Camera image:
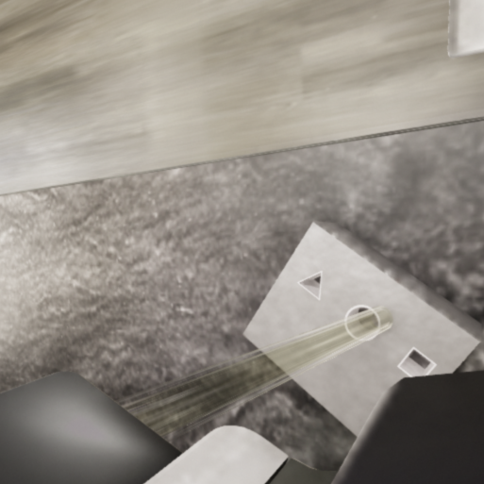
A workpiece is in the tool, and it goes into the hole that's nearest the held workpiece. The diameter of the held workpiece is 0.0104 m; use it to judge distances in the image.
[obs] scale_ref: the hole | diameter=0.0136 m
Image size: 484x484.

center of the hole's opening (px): (362, 323)
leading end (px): (380, 318)
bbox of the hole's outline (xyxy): [346, 307, 378, 338]
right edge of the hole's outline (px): (378, 324)
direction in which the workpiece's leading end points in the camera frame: [0.58, -0.08, 0.81]
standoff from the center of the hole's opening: 1.5 mm
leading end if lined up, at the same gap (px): (361, 323)
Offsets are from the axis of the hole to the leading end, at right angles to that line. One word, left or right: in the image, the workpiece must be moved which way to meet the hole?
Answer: left
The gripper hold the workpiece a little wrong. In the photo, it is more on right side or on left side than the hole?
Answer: Right side
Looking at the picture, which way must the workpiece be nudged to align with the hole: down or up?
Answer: Down
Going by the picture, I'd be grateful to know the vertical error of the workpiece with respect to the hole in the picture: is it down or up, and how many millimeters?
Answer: Up, 3.0 mm
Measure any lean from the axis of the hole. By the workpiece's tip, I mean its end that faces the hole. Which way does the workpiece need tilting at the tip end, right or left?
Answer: Left
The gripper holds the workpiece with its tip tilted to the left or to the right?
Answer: The tip is tilted to the right.
